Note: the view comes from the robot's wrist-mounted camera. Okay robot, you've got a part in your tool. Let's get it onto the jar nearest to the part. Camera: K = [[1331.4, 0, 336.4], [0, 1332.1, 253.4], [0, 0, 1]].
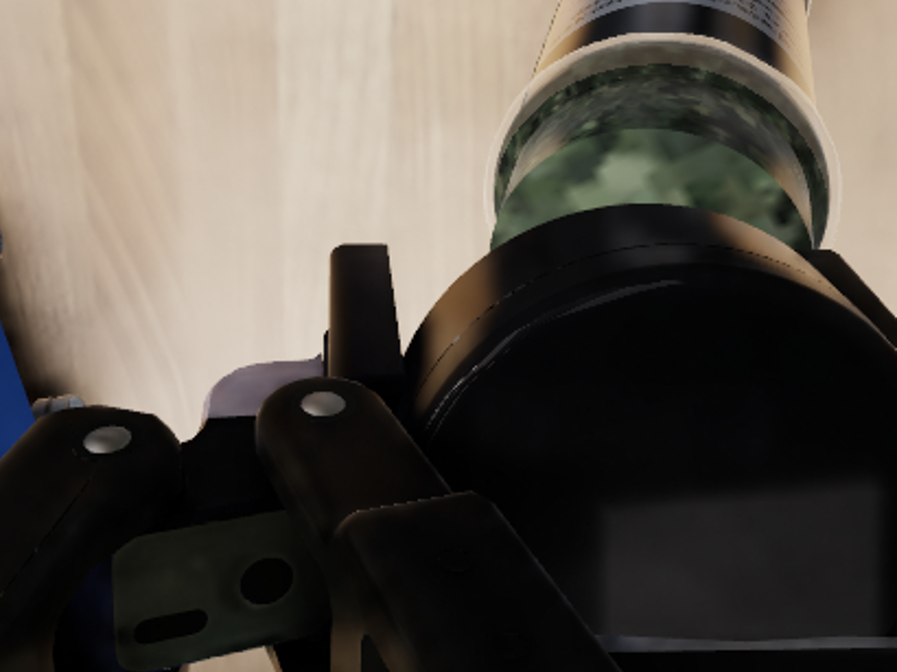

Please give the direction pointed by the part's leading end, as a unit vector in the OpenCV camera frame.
[0.01, -0.30, 0.95]
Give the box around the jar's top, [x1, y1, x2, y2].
[489, 127, 816, 407]
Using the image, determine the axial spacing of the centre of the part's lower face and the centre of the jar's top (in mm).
41.0 mm
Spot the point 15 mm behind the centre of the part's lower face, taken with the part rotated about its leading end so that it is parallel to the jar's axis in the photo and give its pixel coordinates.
(616, 532)
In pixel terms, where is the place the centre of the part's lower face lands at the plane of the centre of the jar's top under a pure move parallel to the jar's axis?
(652, 245)
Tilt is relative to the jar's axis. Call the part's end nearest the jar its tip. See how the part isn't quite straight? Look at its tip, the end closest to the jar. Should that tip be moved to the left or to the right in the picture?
Right
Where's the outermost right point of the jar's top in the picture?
(814, 295)
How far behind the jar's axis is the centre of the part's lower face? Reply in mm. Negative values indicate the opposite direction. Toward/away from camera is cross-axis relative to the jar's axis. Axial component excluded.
-4.4
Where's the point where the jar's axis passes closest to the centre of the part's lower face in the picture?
(621, 470)
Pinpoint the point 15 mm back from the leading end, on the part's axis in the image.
(661, 507)
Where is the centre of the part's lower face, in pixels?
(628, 436)
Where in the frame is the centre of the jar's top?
(646, 275)
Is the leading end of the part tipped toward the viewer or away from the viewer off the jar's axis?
Away
